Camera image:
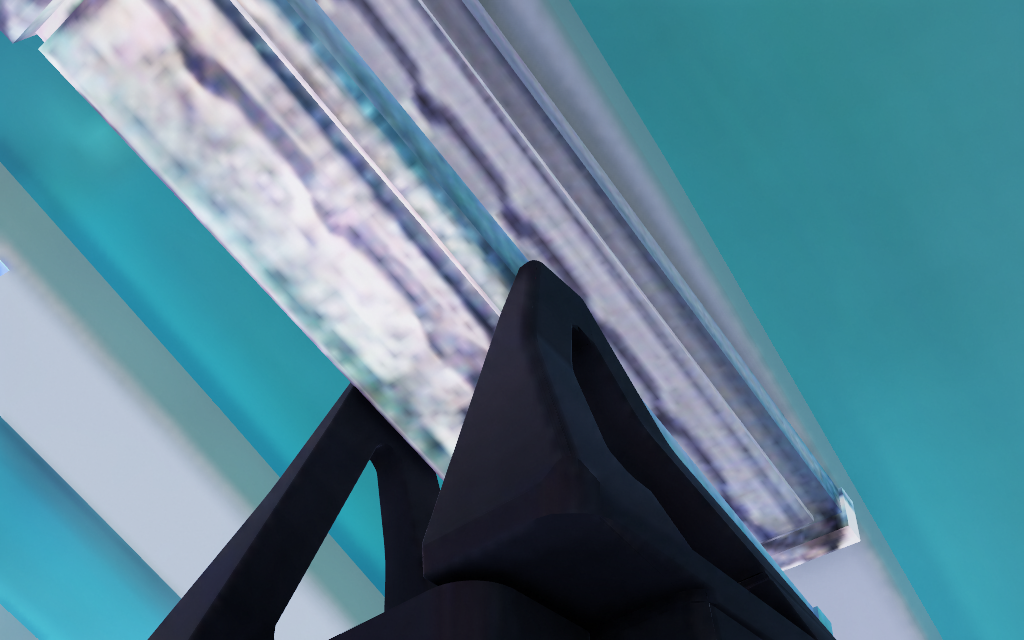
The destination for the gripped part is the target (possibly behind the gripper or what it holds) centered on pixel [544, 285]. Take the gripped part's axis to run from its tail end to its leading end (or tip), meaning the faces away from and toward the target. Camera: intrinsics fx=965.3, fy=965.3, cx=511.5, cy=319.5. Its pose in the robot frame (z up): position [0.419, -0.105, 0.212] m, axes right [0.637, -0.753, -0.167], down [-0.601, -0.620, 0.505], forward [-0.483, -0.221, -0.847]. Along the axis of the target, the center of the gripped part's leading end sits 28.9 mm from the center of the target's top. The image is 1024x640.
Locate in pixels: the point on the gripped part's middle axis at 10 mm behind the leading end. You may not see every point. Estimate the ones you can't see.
(464, 371)
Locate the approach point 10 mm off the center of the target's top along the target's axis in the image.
(537, 309)
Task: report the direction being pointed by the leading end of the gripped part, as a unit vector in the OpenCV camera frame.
[0.17, -0.48, 0.86]
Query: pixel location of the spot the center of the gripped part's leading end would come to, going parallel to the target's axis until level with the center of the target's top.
(502, 271)
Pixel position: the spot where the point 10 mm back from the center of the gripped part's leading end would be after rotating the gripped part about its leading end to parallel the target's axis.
(464, 372)
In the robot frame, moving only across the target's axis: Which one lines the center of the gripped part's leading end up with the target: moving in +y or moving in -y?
-y
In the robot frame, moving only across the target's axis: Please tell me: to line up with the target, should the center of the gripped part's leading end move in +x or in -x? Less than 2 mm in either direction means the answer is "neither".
+x
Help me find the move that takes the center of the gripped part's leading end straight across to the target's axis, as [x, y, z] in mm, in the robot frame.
[3.6, -8.5, 0.0]
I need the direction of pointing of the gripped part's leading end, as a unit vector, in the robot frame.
[-0.02, -0.01, -1.00]
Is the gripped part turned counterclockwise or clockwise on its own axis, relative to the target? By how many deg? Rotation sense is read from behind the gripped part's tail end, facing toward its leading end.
counterclockwise, 1°
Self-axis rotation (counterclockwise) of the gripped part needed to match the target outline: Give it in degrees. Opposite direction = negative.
-1
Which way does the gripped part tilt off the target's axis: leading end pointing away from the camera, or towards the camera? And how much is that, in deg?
away, 1°
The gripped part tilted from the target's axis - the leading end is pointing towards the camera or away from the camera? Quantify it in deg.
away, 1°
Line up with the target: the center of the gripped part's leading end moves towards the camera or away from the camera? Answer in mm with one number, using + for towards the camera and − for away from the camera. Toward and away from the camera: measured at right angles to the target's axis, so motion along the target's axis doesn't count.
0
